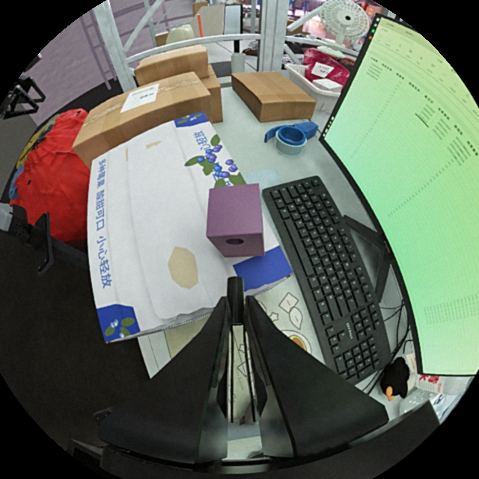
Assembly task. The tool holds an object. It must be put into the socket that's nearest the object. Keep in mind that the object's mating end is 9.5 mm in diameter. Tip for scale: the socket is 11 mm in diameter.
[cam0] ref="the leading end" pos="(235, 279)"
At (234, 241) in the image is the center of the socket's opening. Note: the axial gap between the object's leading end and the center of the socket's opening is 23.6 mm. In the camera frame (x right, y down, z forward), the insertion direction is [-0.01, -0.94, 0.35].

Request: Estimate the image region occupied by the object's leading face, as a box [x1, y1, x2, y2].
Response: [227, 276, 243, 281]
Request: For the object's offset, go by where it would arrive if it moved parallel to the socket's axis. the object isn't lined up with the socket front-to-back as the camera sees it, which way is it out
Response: forward, toward the camera
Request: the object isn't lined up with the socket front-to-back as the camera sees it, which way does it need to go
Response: back, away from the camera
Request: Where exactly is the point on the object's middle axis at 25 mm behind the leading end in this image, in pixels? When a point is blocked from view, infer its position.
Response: (235, 323)
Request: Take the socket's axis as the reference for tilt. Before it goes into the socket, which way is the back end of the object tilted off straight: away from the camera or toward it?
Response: The back end is tilted 12° toward the camera.
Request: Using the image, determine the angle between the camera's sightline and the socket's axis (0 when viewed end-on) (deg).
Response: 70 degrees
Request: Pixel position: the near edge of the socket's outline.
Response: (234, 238)
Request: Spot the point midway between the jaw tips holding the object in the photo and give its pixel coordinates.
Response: (235, 306)
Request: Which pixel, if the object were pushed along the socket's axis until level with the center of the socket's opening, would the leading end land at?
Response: (235, 239)
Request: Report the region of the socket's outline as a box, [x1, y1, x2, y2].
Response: [225, 238, 244, 244]
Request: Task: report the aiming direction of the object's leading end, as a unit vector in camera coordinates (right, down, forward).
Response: [-0.01, -0.84, 0.54]
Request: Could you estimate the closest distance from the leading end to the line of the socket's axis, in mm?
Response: 4.2 mm
